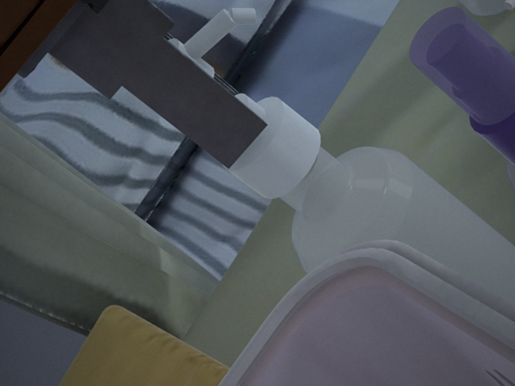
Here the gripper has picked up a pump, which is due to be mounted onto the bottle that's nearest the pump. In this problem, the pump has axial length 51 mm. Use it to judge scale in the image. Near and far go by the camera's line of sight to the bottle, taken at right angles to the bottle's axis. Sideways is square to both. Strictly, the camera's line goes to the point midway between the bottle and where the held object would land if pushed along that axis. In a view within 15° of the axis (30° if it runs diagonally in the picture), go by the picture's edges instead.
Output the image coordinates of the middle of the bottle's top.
(325,192)
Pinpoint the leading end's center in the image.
(290,162)
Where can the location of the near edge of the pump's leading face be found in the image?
(307,176)
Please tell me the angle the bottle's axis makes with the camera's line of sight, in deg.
58°
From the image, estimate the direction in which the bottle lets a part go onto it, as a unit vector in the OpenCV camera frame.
[0.70, 0.52, 0.49]
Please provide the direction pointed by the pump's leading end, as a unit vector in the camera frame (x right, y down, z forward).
[0.68, 0.55, 0.48]
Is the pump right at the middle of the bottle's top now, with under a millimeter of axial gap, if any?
no
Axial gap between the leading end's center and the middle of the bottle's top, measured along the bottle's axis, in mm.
15.5 mm
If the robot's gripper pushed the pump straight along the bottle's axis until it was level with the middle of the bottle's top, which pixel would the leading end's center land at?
(326,190)
